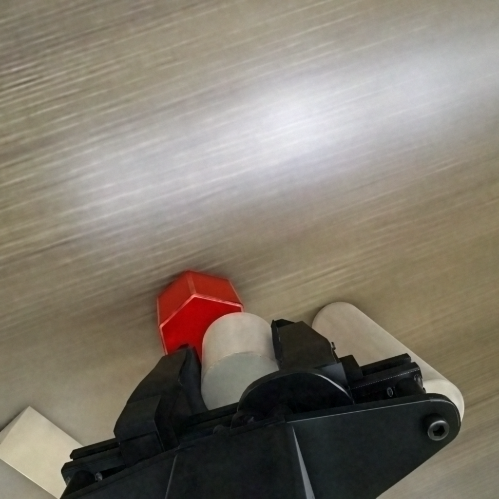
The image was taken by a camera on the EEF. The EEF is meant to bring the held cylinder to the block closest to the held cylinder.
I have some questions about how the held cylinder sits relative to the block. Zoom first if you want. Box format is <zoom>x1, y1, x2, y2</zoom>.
<zoom>120, 250, 340, 470</zoom>
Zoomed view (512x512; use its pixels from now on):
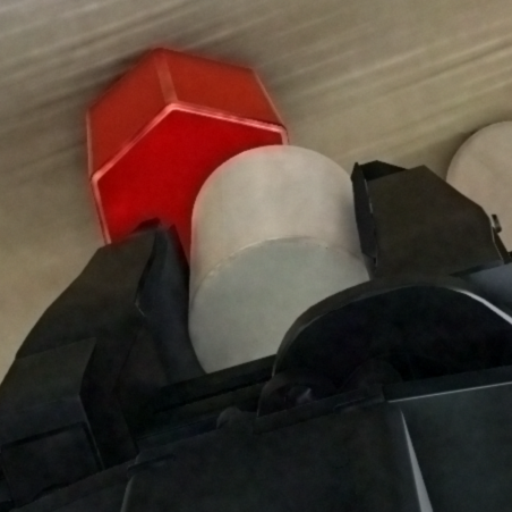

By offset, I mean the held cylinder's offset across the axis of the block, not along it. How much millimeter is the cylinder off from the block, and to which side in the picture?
12 mm to the right

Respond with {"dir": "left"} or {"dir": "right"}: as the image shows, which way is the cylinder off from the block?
{"dir": "right"}

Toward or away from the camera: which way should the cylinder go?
Away from the camera

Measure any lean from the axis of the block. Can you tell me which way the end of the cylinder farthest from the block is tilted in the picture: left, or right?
Left

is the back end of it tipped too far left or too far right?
left

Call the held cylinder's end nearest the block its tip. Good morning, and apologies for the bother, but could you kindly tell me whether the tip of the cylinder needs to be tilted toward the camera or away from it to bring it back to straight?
Away

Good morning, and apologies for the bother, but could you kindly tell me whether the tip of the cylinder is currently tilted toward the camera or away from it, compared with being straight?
Toward

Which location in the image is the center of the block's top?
[200, 204]

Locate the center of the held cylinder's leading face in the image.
[278, 220]

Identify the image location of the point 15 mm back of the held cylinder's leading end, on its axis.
[283, 271]

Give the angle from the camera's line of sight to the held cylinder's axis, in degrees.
31

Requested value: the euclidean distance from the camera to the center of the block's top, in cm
20.8 cm

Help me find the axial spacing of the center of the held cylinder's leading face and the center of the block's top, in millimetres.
22

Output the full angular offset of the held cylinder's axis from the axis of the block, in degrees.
10
